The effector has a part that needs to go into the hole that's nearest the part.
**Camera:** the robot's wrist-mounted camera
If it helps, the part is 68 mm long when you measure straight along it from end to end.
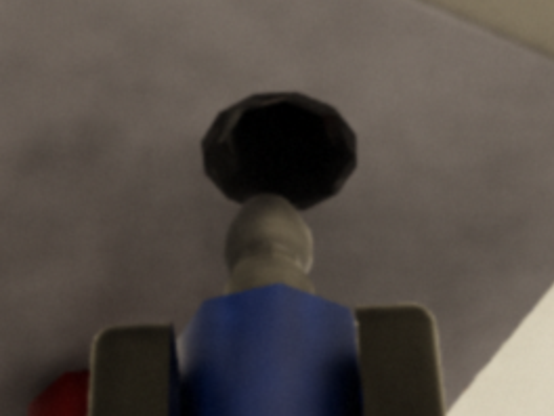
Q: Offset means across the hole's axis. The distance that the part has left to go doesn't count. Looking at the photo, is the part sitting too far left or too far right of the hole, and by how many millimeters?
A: Too far left, 1.5 mm
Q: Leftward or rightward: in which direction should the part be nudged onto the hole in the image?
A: Rightward
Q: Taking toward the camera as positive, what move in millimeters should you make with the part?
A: -2.4 mm
